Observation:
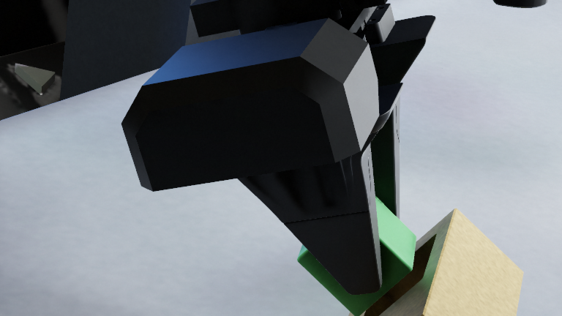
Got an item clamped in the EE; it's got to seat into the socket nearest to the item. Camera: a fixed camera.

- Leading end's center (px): (390, 279)
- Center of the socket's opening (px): (397, 282)
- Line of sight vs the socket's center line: 77 degrees
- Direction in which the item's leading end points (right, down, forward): [0.71, 0.69, 0.11]
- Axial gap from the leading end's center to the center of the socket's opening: 1.9 mm
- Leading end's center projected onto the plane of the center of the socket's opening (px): (394, 283)

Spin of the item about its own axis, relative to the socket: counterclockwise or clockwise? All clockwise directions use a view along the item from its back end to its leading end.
Counterclockwise

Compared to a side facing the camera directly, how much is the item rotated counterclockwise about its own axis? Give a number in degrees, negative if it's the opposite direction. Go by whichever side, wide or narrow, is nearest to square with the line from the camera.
-19

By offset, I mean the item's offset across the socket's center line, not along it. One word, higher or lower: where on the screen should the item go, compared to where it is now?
higher

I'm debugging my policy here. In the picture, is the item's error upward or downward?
Downward

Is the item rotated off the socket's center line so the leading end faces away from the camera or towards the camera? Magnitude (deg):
1 degree away

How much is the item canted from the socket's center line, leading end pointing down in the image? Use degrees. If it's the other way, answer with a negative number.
1
